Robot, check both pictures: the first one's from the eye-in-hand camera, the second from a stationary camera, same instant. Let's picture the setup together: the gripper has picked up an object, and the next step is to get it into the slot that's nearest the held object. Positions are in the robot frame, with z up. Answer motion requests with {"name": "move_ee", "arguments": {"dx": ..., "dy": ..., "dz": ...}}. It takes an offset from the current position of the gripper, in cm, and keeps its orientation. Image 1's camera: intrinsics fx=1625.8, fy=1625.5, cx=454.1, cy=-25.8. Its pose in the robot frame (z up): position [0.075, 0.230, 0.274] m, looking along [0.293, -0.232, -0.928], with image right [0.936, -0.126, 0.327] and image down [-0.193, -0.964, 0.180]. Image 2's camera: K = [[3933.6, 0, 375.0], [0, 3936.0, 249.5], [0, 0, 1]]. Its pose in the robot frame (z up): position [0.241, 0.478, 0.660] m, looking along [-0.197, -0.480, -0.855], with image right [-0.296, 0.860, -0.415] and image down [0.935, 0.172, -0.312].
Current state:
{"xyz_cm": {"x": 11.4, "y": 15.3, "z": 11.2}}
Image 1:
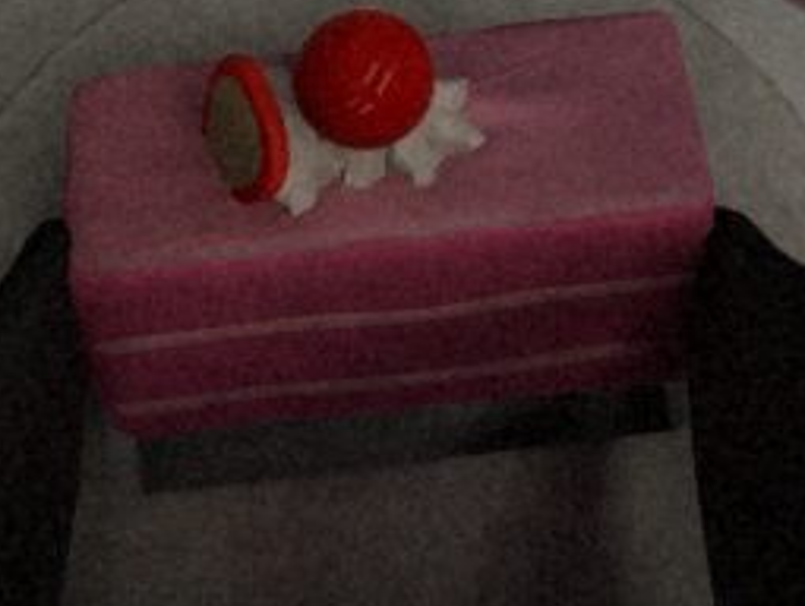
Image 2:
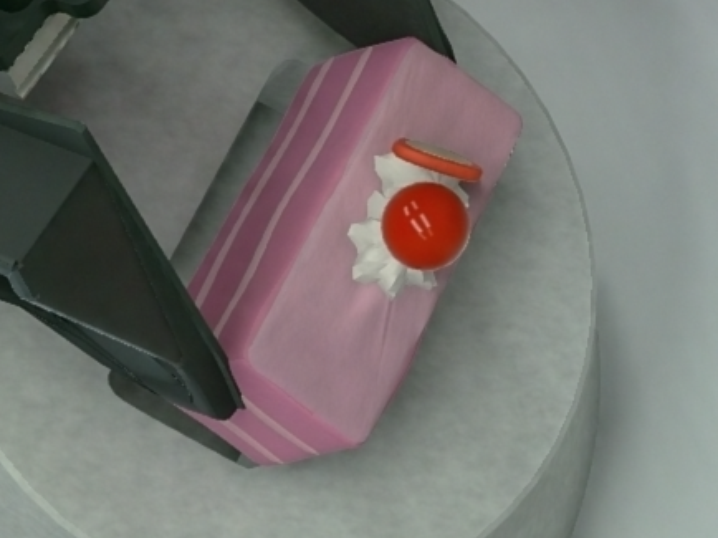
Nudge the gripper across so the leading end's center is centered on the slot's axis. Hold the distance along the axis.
{"name": "move_ee", "arguments": {"dx": -0.1, "dy": -0.2, "dz": 0.2}}

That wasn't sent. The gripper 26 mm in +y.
{"name": "move_ee", "arguments": {"dx": 0.0, "dy": 2.6, "dz": 0.0}}
